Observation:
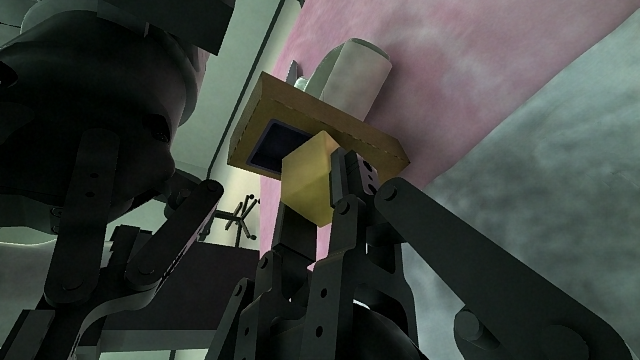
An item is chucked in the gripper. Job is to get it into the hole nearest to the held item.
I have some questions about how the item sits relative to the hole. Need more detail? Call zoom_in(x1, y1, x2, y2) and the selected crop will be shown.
zoom_in(190, 50, 430, 290)
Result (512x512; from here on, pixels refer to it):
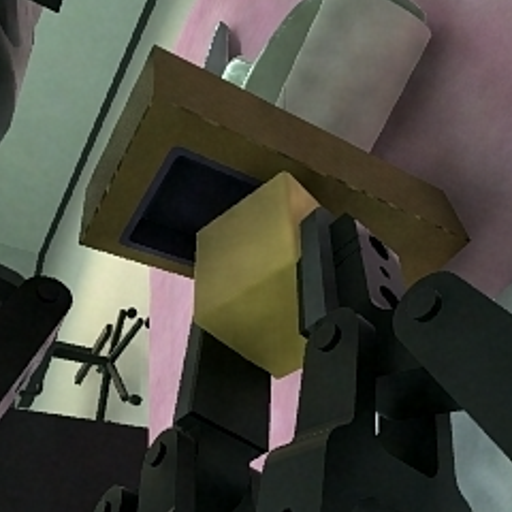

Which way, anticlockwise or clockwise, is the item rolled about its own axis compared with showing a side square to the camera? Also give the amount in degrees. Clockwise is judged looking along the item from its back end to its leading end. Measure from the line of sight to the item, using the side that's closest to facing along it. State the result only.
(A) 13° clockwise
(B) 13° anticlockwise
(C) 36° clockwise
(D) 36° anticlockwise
D

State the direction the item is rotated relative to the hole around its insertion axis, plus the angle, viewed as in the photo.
clockwise, 18°

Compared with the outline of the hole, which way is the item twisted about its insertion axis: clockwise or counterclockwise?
It's twisted clockwise.

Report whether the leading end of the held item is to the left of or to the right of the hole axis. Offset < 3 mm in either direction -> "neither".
right

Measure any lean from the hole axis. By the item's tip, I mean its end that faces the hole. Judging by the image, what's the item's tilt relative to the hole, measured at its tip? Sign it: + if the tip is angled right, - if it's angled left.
5°

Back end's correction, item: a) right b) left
a

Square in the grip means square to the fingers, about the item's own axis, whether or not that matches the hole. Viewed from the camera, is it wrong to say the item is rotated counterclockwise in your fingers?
Yes

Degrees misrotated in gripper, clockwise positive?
+7°

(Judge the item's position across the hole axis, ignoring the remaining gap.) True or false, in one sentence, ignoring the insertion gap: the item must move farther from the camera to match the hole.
False, it must not move farther from the camera.

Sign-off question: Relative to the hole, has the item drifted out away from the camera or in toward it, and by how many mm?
Out away from the camera, 4 mm

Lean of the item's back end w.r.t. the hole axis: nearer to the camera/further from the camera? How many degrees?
4° nearer

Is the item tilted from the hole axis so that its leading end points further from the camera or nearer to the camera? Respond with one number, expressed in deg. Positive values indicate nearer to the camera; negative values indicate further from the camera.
-4
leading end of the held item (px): (277, 236)
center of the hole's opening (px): (207, 220)
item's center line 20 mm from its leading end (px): (281, 287)
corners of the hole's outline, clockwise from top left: (177, 153), (289, 199), (232, 274), (127, 240)
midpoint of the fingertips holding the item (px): (282, 296)
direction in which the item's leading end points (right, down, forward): [-0.05, -0.69, 0.72]
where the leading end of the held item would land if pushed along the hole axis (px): (274, 221)
